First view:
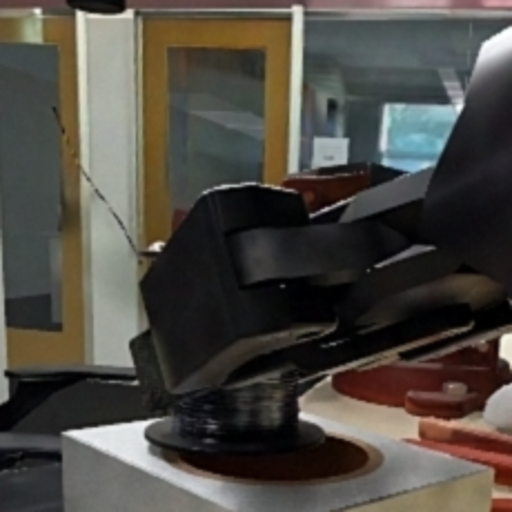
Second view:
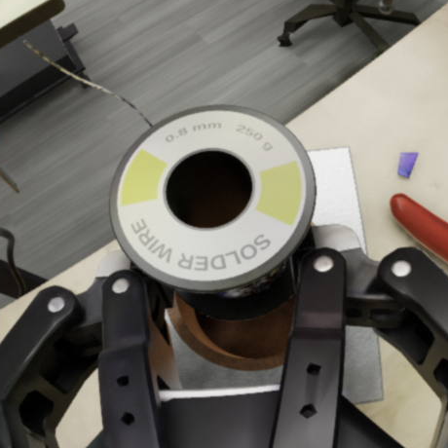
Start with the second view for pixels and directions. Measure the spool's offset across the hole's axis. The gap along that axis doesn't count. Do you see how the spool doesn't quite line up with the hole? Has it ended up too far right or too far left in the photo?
It's ended up too far left.

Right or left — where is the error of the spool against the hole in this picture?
Left

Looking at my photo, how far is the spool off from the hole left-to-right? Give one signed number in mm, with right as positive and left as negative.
-5 mm

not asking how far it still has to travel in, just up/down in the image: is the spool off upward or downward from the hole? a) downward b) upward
b

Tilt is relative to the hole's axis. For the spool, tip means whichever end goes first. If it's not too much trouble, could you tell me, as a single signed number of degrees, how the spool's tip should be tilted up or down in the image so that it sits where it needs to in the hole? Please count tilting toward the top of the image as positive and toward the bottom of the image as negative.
+1.7°

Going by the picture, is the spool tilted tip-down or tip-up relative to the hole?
tip-down

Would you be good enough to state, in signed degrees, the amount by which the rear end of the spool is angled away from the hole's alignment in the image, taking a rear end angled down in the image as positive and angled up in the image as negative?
-1.7°
